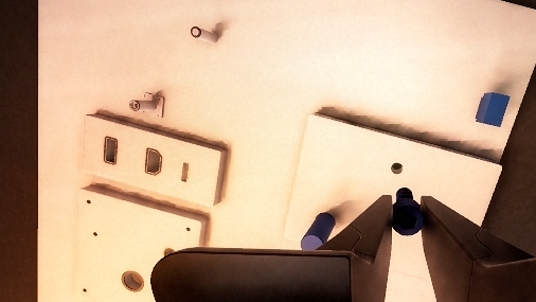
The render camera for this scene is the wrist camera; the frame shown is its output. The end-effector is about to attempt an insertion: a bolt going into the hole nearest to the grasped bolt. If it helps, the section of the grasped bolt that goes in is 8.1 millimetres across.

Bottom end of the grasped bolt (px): (404, 195)
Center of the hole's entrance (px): (397, 168)
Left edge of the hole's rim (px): (391, 168)
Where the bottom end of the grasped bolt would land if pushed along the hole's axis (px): (400, 161)

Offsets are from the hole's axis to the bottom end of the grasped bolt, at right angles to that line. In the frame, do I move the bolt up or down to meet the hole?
down

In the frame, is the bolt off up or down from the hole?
up

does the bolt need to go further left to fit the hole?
yes

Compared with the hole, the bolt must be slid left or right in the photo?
Left
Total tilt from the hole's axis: 0°
